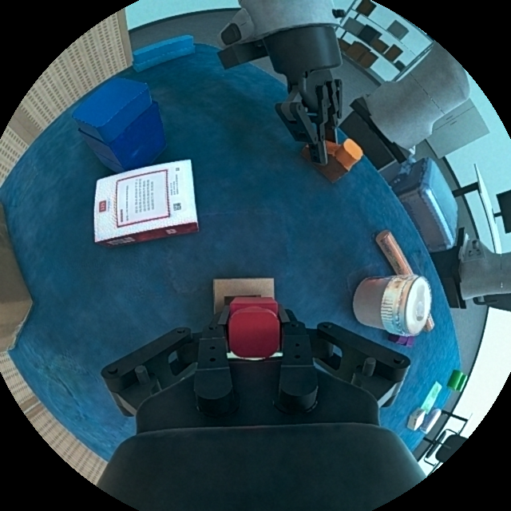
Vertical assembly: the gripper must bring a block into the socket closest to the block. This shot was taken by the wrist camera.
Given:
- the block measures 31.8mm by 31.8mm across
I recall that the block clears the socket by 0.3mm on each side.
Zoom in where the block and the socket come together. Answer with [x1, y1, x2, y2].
[200, 250, 320, 370]
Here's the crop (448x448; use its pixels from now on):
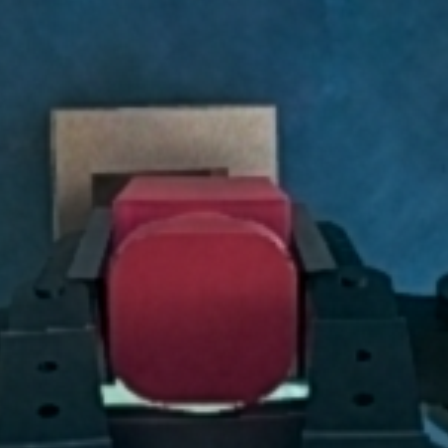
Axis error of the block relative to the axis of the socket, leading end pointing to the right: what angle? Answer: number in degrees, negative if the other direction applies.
12.8
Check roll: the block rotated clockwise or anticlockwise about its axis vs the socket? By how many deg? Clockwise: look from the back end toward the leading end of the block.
clockwise, 1.3°
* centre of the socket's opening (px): (163, 239)
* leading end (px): (201, 244)
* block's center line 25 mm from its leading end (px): (201, 270)
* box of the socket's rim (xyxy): [91, 167, 231, 310]
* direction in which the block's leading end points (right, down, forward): [-0.01, 0.11, 0.99]
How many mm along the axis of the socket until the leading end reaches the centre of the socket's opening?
Can't tell exactly from nearly end-on: probably 0 to 12 mm. A look from the side would settle it.
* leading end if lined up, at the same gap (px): (165, 242)
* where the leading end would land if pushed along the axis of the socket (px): (198, 241)
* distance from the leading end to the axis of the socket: 8.4 mm
